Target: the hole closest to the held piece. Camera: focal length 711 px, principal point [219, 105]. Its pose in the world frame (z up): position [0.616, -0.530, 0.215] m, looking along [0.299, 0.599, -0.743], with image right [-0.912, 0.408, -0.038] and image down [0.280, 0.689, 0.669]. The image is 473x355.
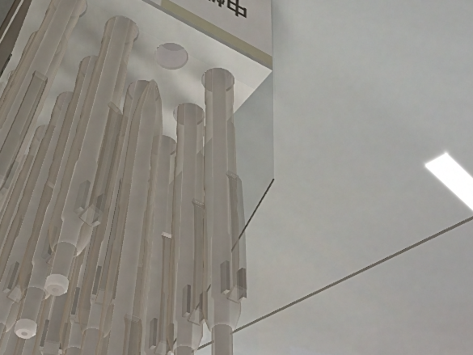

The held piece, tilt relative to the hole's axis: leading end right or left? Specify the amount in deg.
Left, 1°
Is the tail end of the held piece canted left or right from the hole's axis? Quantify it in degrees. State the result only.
Right, 1°
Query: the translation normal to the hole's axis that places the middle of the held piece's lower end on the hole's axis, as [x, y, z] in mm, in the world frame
[-5.5, -0.3, 0.0]
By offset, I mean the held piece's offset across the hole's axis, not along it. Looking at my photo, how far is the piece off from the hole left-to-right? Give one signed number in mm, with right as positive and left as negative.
-4.4 mm
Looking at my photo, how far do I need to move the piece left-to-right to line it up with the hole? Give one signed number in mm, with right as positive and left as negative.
+4.4 mm
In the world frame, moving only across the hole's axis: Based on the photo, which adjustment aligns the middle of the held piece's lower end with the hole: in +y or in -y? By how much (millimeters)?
-y, 0.3 mm
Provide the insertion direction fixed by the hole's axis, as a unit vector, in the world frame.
[0.00, 0.00, -1.00]
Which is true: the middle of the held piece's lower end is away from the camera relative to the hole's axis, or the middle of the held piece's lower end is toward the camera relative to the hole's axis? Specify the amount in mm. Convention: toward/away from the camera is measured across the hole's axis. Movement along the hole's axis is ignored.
Away, 3.4 mm
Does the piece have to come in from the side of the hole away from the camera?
Yes
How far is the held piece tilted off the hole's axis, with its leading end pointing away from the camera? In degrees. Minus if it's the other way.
0
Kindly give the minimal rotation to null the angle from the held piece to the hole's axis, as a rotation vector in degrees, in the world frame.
[0, 1, 0]
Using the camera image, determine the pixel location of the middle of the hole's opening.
[171, 56]
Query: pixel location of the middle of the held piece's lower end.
[152, 79]
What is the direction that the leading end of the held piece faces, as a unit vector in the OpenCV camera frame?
[0.01, -0.67, 0.75]
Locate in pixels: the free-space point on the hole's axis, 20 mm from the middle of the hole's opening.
[164, 99]
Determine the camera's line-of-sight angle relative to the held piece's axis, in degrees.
40°
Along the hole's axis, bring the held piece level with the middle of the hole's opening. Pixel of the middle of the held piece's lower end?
[155, 62]
